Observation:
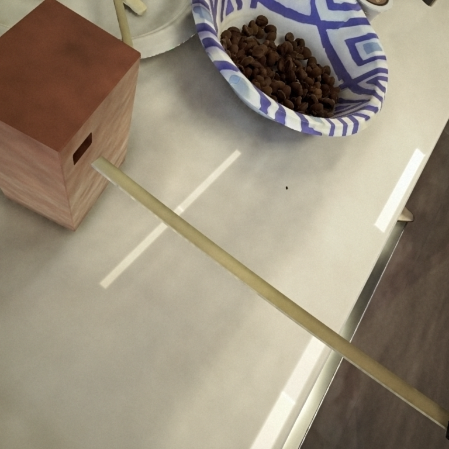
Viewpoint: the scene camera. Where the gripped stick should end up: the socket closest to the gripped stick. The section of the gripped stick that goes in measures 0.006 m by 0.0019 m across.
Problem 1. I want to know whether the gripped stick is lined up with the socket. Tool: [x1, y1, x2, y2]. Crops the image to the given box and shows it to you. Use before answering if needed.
[50, 80, 180, 210]
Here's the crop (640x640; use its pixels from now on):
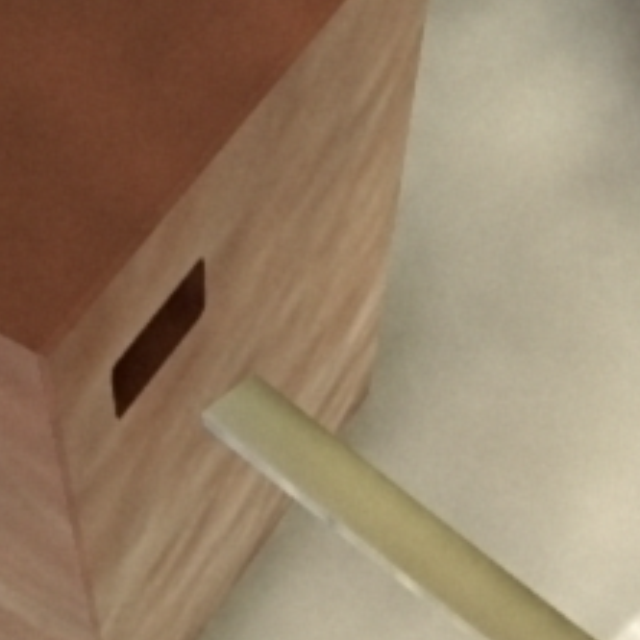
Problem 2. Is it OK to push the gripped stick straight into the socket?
Not yet. Tilt the gripped stick's tail end 6.3 deg toward the top of the picture and 13.2 deg to the far side, pivoting on its leading end. Then push it straight in.
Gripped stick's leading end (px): (228, 399)
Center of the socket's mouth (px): (160, 338)
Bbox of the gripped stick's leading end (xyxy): [200, 369, 255, 429]
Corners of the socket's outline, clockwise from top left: (204, 252), (205, 310), (116, 423), (109, 370)
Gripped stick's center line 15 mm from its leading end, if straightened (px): (414, 501)
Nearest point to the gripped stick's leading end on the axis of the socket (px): (232, 378)
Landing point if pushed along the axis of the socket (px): (157, 359)
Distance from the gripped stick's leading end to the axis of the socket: 2 mm
